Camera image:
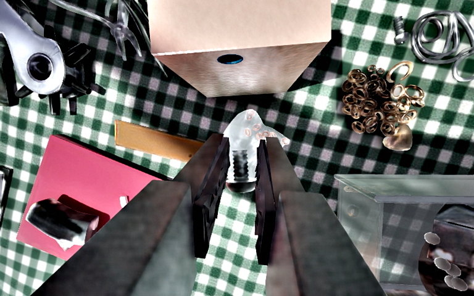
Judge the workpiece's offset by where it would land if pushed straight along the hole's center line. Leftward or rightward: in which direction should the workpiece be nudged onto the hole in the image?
Leftward
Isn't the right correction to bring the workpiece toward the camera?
Yes
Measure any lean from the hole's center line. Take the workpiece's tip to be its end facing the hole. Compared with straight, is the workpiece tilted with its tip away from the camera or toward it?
It's tilted with its tip away from the camera.
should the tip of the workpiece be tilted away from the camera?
no
